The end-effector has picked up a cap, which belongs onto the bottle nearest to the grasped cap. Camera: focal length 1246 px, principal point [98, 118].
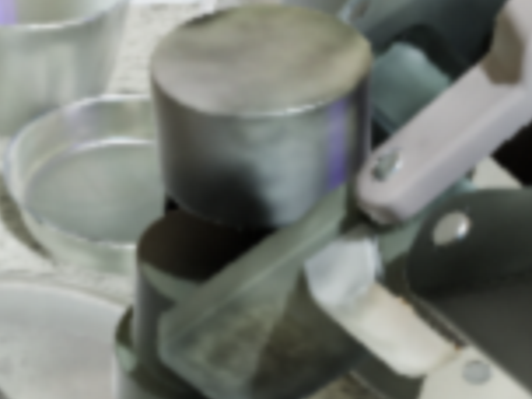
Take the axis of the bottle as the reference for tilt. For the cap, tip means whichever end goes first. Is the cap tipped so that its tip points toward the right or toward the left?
Its tip points toward the right.
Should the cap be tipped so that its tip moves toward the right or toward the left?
Its tip should move toward the left.
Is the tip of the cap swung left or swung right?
It's swung right.
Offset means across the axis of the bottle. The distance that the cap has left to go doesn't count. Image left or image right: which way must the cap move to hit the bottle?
Image left
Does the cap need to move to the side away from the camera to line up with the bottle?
No
